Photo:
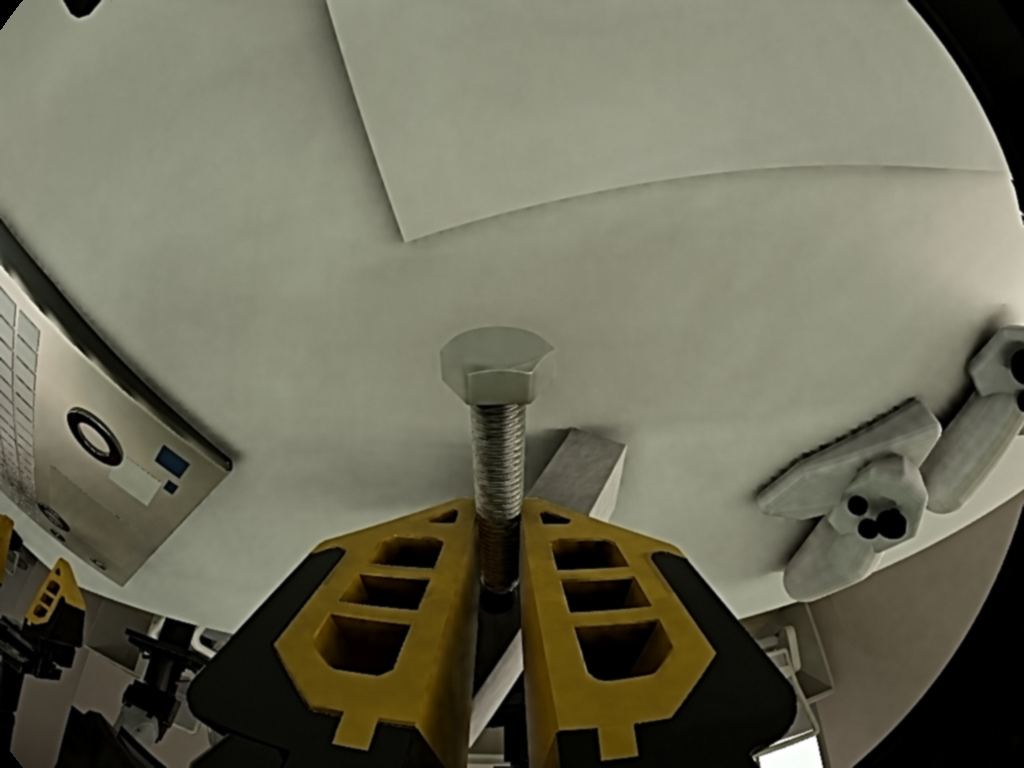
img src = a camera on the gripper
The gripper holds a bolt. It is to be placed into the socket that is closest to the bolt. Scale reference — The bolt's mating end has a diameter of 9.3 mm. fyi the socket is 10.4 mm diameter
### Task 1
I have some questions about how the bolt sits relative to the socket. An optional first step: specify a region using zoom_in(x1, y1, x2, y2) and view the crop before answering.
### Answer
zoom_in(450, 480, 600, 630)
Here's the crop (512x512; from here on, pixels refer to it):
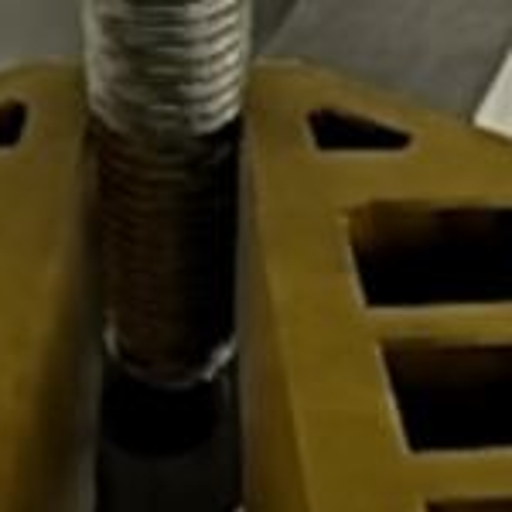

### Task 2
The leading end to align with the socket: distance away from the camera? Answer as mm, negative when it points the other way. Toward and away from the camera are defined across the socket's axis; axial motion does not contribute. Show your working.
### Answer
Leading end at (172, 341), socket at (156, 392)
Gap along the axis ≈ 4.6 mm
Pushed straight in, it lands at (177, 367)
Its miss has a component of 21.0 px away from the camera
Scale that way ≈ 11.98 px/mm
Offset = 21.0 / 11.98 = 1.8 mm
Answer: -1.8

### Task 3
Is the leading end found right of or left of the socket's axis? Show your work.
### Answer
Leading end at (172, 341), socket at (156, 392)
Gap along the axis ≈ 4.6 mm
Pushed straight in, it lands at (177, 367)
Its miss has a component of 24.9 px right
Scale that way ≈ 13.7 px/mm
Offset = 24.9 / 13.7 = 1.8 mm
Answer: right

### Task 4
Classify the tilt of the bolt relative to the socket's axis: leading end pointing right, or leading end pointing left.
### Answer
left

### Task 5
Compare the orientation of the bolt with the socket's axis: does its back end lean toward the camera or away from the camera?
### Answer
away

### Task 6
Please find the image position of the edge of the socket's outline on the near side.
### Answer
(169, 455)

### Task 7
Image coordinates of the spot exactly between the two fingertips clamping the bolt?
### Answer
(171, 123)

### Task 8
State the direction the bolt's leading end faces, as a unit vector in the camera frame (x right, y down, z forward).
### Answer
[-0.01, 0.87, 0.50]

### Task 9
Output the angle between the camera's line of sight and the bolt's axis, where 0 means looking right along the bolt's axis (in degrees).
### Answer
34

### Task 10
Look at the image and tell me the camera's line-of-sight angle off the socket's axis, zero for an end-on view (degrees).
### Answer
25

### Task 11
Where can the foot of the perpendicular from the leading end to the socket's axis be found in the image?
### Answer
(151, 367)

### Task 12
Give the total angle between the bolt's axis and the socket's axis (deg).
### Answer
9
